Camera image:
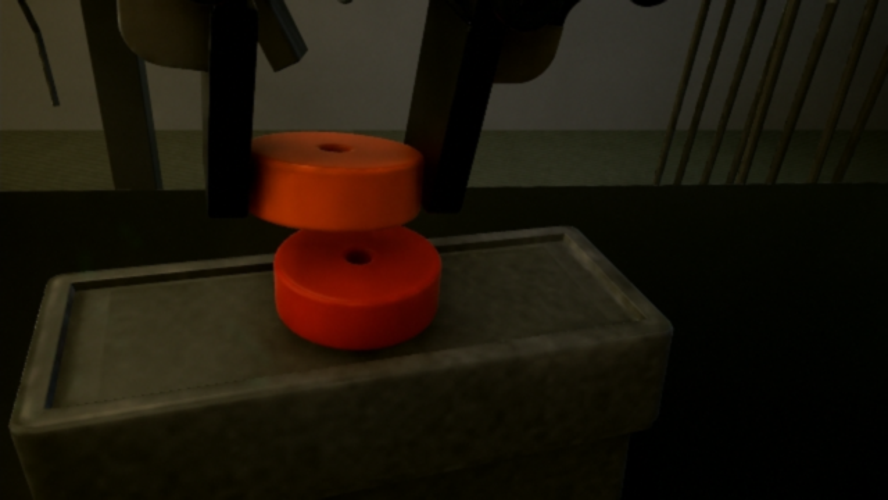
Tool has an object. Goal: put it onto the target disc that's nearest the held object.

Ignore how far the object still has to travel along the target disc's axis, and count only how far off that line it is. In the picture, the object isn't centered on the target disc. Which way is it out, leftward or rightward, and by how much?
Leftward, 5.1 mm
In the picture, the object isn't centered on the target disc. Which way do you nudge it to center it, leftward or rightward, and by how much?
Rightward, 5.1 mm
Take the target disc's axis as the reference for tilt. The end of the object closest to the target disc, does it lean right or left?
It leans left.
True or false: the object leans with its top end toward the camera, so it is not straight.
False
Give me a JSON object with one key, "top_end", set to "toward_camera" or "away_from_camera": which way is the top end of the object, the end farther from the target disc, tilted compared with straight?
{"top_end": "away_from_camera"}
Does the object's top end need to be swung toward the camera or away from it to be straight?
The top end needs to be swung toward the camera.
